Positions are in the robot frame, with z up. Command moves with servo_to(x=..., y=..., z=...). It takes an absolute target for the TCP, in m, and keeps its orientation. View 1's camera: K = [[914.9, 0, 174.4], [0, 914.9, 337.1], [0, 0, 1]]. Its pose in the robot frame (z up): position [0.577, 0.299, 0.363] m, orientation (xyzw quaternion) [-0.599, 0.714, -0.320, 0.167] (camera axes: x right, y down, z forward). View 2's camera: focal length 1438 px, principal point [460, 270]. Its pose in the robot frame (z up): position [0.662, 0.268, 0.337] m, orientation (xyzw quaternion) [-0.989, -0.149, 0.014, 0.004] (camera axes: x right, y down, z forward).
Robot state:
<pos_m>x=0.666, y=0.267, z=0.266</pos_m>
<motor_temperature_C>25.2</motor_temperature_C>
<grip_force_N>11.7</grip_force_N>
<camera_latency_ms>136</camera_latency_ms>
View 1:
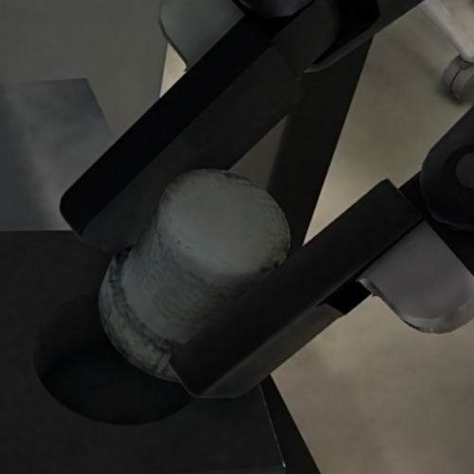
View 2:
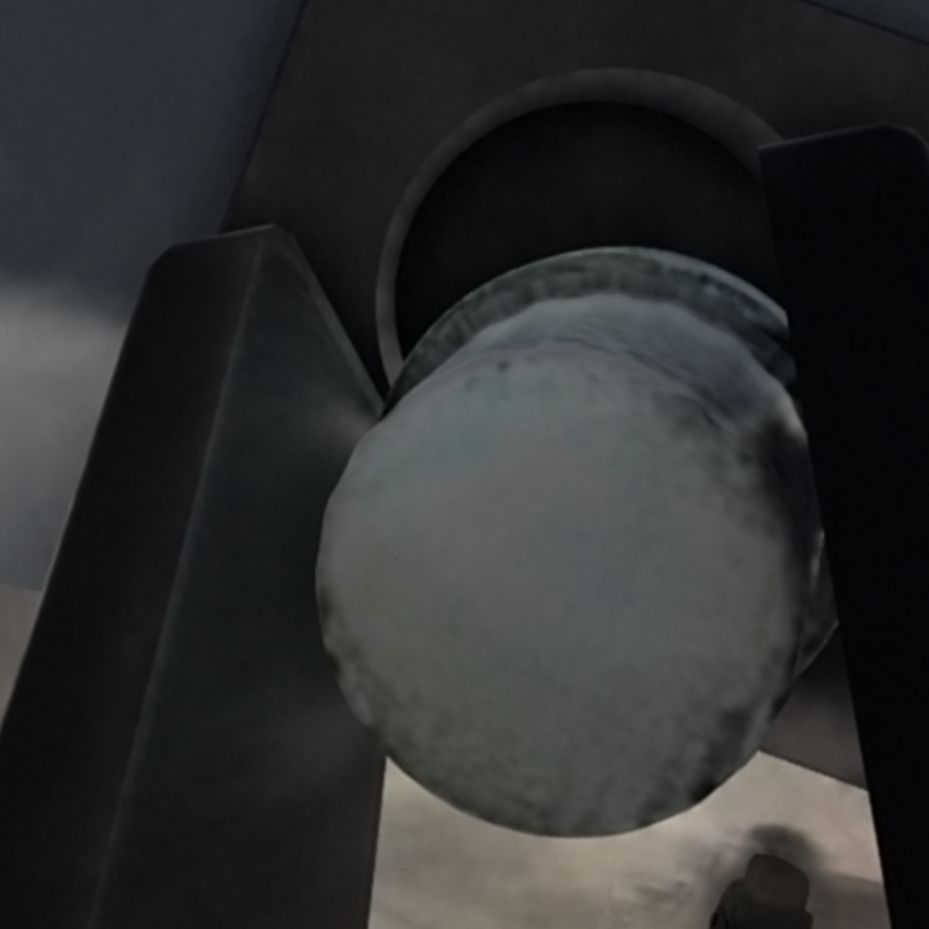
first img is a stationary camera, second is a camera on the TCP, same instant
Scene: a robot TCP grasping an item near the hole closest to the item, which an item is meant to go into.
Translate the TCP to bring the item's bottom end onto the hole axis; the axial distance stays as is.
servo_to(x=0.663, y=0.276, z=0.266)
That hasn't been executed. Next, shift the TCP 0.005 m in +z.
servo_to(x=0.666, y=0.267, z=0.271)
